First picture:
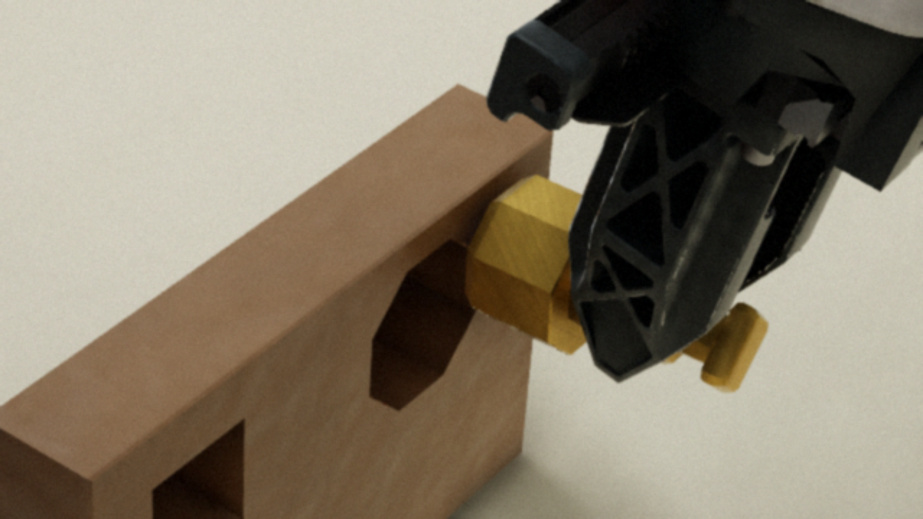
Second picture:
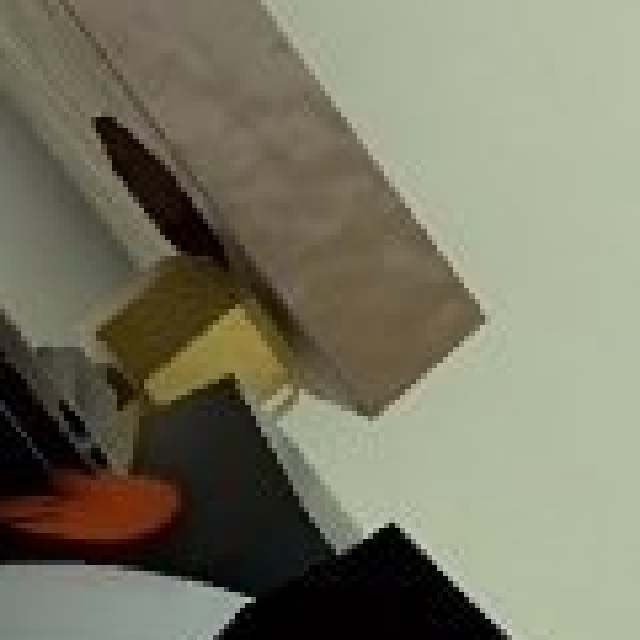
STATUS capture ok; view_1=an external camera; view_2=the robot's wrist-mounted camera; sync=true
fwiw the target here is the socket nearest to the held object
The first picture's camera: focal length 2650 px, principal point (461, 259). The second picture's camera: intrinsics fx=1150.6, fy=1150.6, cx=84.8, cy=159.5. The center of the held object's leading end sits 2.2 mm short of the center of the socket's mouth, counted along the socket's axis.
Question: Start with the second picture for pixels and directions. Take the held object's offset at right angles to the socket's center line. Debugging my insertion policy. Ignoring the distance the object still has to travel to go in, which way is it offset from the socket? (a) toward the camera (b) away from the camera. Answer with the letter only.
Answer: a

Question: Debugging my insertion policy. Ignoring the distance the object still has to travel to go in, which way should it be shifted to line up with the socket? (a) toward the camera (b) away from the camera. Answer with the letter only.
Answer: b

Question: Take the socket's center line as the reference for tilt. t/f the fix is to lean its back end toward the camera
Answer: false

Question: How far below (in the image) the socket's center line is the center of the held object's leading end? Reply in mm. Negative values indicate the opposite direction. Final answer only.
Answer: 20

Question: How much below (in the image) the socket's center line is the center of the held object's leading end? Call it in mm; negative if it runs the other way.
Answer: 20

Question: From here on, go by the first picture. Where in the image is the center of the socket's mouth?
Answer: (425, 324)

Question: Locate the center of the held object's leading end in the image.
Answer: (501, 241)

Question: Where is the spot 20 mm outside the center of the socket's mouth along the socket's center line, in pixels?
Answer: (518, 372)

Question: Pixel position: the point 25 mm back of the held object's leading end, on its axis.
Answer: (618, 295)

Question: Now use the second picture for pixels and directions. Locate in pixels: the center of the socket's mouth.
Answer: (162, 201)

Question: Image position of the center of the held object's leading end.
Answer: (243, 315)

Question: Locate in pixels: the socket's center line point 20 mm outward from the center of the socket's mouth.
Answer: (57, 284)

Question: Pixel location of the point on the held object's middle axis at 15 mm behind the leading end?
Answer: (164, 382)

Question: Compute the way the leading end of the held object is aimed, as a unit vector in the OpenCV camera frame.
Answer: [0.78, -0.60, 0.21]

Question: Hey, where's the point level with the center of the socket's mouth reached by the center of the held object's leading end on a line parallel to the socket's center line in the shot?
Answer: (255, 306)

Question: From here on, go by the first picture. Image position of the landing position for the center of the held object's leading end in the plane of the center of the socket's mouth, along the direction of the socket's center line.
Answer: (491, 236)

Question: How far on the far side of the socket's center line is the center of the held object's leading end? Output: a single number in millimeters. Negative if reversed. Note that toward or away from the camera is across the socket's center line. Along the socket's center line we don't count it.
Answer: 8
